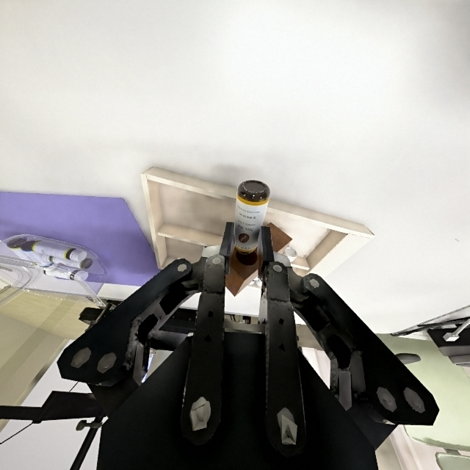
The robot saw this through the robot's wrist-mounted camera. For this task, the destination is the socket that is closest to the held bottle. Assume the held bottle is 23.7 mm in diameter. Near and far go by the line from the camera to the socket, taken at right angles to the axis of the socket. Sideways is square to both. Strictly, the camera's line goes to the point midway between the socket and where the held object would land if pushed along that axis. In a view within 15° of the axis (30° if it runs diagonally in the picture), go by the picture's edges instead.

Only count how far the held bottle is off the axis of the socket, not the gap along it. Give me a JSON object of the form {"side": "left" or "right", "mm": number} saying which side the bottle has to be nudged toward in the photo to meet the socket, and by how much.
{"side": "right", "mm": 5}

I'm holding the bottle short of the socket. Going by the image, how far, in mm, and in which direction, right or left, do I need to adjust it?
5 mm, right

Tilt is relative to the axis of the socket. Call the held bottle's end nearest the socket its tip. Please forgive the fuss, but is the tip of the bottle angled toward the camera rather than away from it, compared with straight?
No

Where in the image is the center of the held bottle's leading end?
(244, 248)

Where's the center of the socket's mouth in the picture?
(246, 255)

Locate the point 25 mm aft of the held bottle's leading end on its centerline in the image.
(247, 231)

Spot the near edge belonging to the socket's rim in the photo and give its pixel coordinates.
(242, 263)

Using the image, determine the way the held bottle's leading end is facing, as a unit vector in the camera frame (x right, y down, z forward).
[-0.06, 0.68, 0.73]

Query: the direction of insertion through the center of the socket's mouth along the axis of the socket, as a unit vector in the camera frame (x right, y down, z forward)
[-0.25, 0.69, 0.68]

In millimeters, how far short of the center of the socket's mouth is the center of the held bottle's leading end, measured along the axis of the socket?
9 mm

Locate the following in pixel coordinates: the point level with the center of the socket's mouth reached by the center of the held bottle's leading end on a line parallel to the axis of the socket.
(241, 253)

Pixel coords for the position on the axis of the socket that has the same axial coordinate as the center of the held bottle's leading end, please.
(249, 250)
